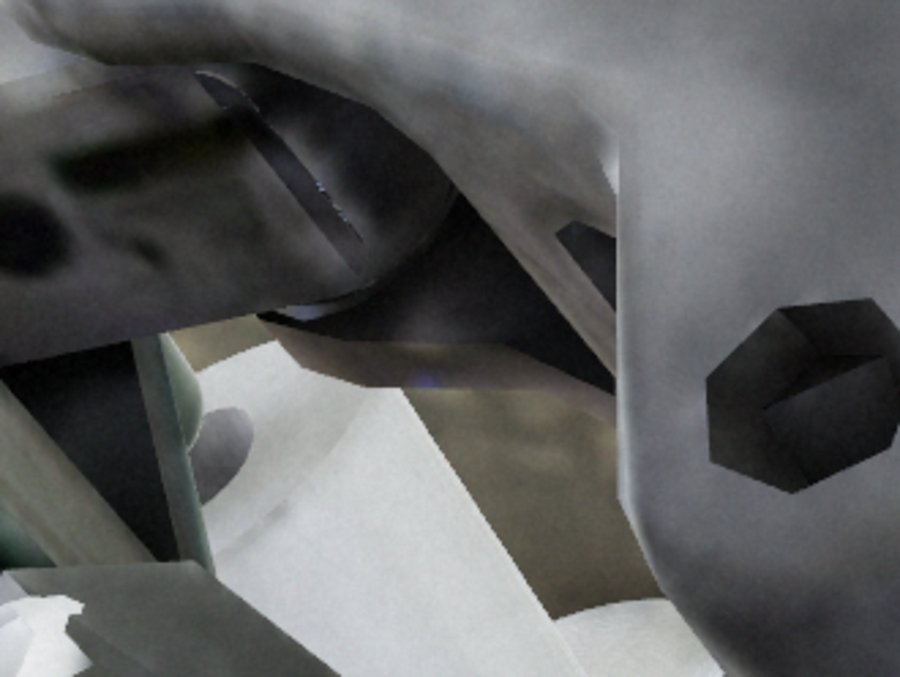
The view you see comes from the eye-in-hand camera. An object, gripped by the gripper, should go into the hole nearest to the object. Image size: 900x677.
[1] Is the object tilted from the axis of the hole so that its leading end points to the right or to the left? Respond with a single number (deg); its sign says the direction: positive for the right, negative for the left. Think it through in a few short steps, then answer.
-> Leading end at [146, 458]
10 mm back along its center line: [53, 320]
If it were straight, that would be at [54, 319]
The difference has a component of 1.7 px to the left
At about 16.98 px/mm, that's 1.7 / 16.98 = 0.1 mm
Its rear end leans asin(0.1 / 10) = 1° that way, so its leading end points to the right
=> 1
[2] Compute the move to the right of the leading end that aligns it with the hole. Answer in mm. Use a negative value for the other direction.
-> 0.8
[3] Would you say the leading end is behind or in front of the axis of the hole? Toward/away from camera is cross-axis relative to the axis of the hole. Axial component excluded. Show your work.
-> Leading end at [146, 458], hole at [173, 475]
Gap along the axis ≈ 2.6 mm
Pushed straight in, it lands at [170, 494]
Its miss has a component of 14.0 px toward the viewer
Scale that way ≈ 5.88 px/mm
Offset = 14.0 / 5.88 = 2.4 mm
=> in front
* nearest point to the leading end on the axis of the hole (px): [150, 439]
